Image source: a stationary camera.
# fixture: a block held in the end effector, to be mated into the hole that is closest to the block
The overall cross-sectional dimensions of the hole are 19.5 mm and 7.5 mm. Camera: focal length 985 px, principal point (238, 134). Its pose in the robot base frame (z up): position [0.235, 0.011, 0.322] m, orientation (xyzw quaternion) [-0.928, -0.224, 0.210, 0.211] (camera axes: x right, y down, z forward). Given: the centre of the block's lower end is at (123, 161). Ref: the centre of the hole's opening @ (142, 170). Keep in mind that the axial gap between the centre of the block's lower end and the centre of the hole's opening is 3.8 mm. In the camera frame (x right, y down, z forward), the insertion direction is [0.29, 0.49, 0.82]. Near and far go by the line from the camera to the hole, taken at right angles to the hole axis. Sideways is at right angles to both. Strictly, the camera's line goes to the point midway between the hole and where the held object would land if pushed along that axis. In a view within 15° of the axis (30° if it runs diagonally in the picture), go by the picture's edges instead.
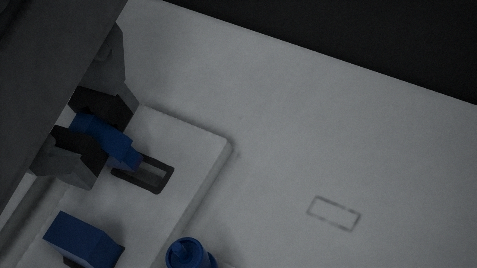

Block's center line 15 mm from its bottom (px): (99, 140)
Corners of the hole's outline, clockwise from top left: (128, 154), (167, 171), (156, 187), (117, 170)
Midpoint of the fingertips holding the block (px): (102, 145)
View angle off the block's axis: 51.2 degrees
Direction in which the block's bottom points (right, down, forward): [0.51, 0.53, 0.68]
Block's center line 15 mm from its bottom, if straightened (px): (107, 142)
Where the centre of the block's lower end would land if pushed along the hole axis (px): (127, 166)
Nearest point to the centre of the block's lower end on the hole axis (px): (138, 166)
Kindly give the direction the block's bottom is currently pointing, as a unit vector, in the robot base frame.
[0.26, 0.03, -0.97]
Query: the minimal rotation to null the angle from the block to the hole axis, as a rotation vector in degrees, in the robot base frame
[-2, 15, 0]
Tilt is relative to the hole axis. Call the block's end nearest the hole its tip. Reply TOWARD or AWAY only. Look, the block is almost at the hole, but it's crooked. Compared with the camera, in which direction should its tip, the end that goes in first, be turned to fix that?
AWAY
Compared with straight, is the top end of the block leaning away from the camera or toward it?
Away
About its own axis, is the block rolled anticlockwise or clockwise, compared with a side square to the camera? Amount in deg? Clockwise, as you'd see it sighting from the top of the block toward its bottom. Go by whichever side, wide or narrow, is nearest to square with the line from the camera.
19.8 degrees anticlockwise
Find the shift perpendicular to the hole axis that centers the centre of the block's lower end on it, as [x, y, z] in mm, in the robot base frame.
[7.1, 0.9, 0.0]
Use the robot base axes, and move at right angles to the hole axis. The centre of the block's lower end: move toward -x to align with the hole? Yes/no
No
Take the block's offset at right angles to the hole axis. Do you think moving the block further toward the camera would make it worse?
No
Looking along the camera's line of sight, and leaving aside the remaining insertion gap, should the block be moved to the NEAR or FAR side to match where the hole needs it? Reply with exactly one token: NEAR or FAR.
NEAR
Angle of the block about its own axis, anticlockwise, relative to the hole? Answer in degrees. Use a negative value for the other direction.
5.3
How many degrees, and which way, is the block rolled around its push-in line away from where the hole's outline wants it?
5.3° counterclockwise.
